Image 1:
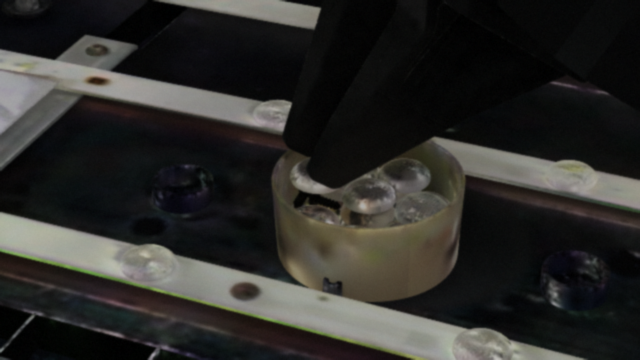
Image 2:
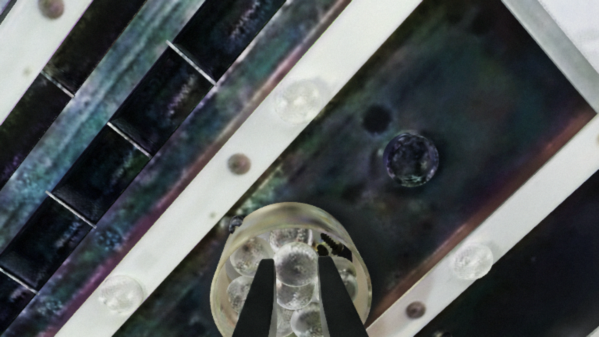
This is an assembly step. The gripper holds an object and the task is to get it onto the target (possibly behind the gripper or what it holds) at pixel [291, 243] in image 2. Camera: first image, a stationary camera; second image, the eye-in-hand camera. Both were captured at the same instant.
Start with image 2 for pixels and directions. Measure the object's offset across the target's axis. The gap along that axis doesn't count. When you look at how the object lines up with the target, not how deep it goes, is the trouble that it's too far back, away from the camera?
Yes
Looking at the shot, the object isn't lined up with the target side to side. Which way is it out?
Right
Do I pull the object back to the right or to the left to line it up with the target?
left
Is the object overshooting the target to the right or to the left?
right
